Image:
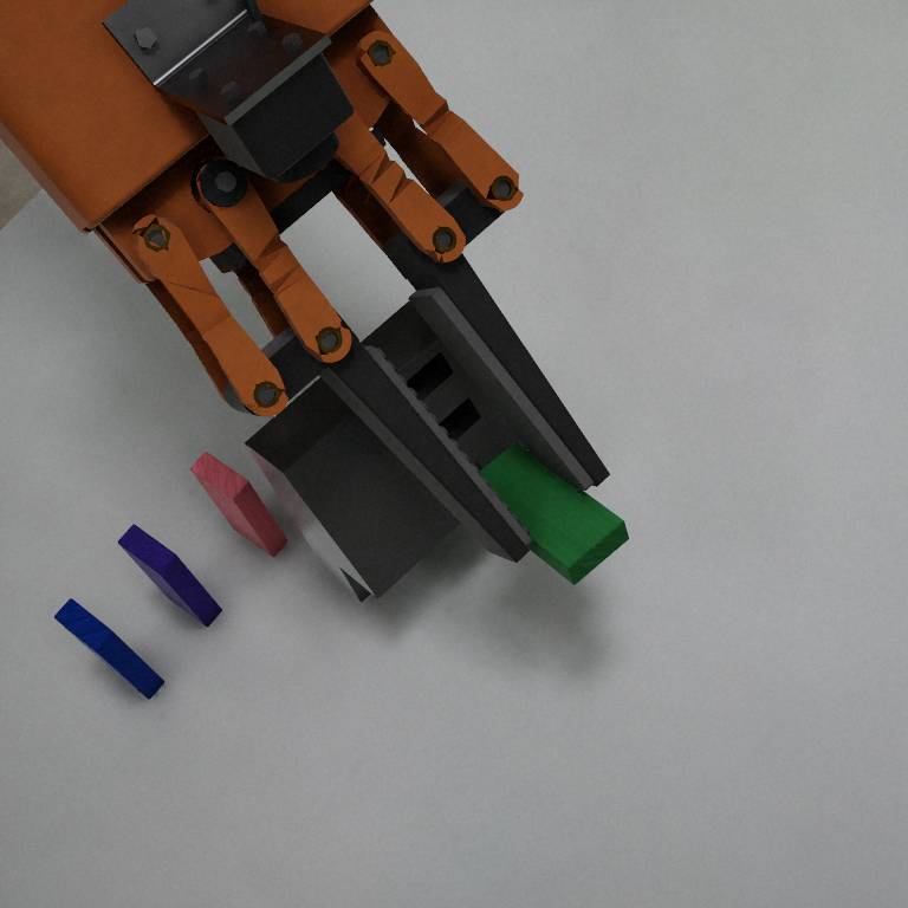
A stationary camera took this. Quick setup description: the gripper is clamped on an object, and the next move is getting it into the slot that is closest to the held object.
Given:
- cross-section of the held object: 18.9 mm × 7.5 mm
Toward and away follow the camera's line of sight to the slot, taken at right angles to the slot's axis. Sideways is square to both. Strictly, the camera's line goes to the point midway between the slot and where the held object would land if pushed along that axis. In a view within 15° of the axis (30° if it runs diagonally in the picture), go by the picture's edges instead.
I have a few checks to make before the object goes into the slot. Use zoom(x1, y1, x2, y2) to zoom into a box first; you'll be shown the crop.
zoom(380, 350, 680, 650)
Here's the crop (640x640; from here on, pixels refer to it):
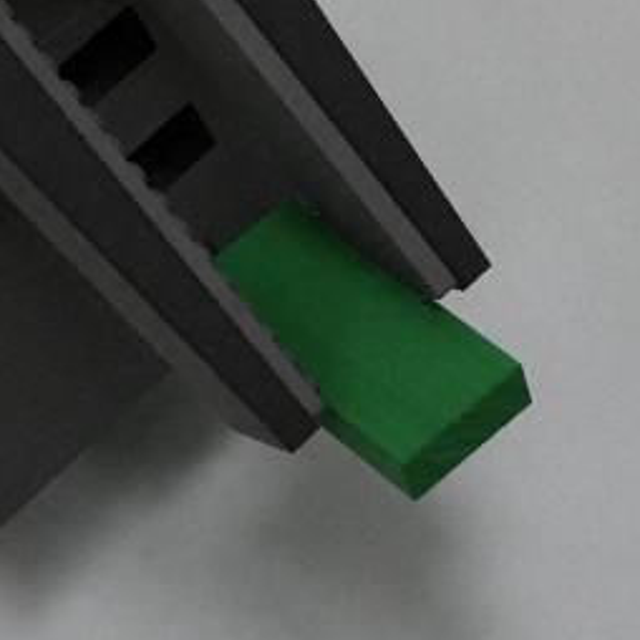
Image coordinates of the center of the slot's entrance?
x=149, y=170
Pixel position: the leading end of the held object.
x=241, y=258
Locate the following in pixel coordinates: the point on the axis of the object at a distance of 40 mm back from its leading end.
x=455, y=423
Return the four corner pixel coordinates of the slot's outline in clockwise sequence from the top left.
x=81, y=198, x=190, y=100, x=217, y=143, x=109, y=240
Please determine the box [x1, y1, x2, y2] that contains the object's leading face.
[176, 193, 305, 324]
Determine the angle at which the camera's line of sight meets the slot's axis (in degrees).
38 degrees
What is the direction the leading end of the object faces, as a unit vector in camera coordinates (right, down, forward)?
[-0.60, -0.47, 0.65]
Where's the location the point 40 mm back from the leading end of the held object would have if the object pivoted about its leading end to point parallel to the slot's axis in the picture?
x=437, y=378
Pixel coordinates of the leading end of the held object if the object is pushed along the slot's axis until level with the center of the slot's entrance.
x=128, y=189
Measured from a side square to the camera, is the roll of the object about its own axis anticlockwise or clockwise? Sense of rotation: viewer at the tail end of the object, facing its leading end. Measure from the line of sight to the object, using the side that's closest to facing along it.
Clockwise
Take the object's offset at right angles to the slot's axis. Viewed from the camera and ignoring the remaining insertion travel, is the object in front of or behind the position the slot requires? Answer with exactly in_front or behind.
in_front
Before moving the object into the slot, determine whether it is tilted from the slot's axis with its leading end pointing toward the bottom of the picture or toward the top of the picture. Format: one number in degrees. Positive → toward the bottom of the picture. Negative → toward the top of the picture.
-5
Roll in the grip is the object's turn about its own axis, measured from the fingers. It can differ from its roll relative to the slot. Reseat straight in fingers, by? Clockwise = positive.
-6°
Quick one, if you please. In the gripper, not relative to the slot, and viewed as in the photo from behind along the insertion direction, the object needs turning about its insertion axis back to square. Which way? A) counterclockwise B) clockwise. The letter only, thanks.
A
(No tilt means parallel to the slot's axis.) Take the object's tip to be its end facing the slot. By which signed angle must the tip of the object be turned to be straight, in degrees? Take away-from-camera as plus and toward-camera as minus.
+10°
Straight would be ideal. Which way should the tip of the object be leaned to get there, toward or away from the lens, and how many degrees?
Away from the lens, 10°
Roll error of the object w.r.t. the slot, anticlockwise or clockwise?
Clockwise
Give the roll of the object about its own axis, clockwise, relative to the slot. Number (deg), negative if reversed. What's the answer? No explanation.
5
